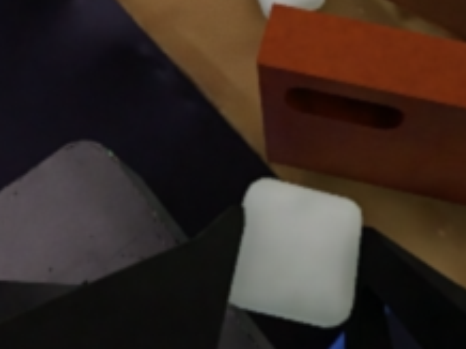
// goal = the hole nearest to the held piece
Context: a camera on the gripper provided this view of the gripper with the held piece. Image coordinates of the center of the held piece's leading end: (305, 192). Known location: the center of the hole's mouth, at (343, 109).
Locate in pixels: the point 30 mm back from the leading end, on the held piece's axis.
(283, 316)
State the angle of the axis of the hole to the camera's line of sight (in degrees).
66 deg
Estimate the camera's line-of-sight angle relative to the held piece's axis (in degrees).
67 deg
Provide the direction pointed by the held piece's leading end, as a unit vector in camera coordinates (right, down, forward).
[0.17, -0.83, 0.54]
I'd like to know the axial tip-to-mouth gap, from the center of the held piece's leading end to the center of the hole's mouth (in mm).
23.6 mm
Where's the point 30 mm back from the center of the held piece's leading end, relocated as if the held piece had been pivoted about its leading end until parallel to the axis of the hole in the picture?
(279, 316)
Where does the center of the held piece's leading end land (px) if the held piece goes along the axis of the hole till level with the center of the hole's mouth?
(323, 110)
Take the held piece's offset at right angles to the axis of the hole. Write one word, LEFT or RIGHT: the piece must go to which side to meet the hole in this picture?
RIGHT
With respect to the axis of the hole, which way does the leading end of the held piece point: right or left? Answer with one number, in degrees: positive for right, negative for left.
-2
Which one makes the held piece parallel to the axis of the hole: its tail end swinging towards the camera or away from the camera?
away
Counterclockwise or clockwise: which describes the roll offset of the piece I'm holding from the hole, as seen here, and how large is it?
Clockwise, 9°.
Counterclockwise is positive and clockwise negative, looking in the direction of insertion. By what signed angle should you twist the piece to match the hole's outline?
+9°
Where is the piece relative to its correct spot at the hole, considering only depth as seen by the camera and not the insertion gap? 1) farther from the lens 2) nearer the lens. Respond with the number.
1
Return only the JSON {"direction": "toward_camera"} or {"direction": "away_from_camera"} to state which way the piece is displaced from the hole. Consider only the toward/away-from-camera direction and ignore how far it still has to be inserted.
{"direction": "away_from_camera"}
